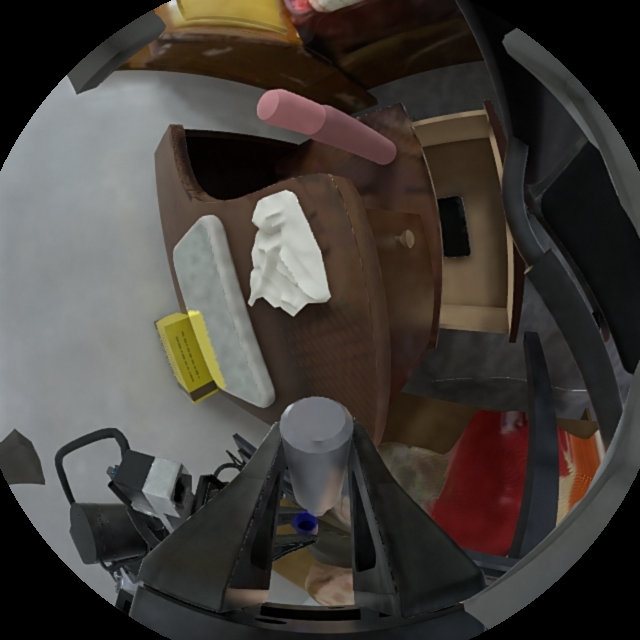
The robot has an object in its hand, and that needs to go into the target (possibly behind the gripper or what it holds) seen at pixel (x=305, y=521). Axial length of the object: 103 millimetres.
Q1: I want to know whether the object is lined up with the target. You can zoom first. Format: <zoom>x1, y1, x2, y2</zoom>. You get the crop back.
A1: <zoom>260, 450, 360, 550</zoom>
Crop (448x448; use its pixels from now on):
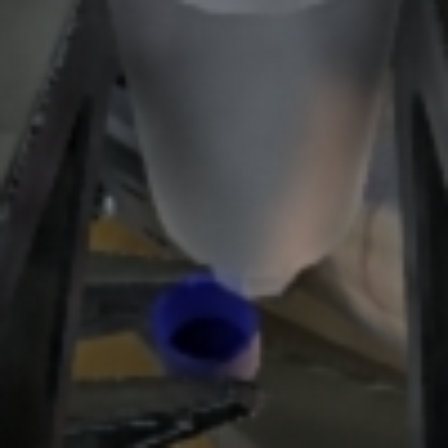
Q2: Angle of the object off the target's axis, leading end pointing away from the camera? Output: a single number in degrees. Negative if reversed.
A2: 5
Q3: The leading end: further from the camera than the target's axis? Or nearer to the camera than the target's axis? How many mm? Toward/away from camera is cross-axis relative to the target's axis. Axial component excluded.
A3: further, 1.1 mm
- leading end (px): (255, 258)
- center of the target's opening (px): (205, 320)
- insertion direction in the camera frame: [-0.01, 0.92, 0.40]
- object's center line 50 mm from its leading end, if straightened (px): (255, 101)
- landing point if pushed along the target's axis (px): (255, 312)
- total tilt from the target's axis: 5 deg
